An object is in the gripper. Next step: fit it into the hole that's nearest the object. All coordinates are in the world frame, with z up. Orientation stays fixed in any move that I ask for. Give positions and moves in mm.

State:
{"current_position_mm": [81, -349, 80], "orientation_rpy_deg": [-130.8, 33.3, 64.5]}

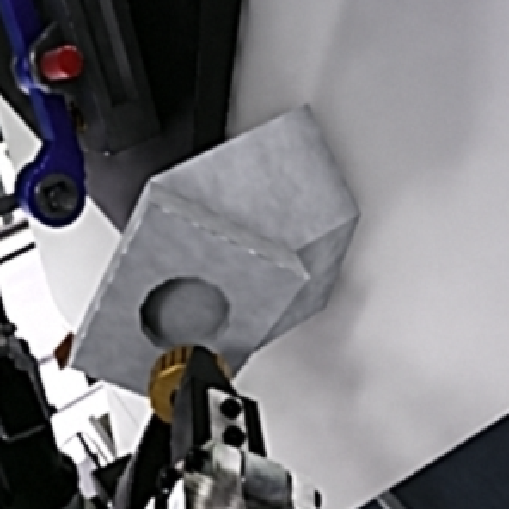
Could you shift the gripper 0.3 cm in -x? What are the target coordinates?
[78, -349, 80]
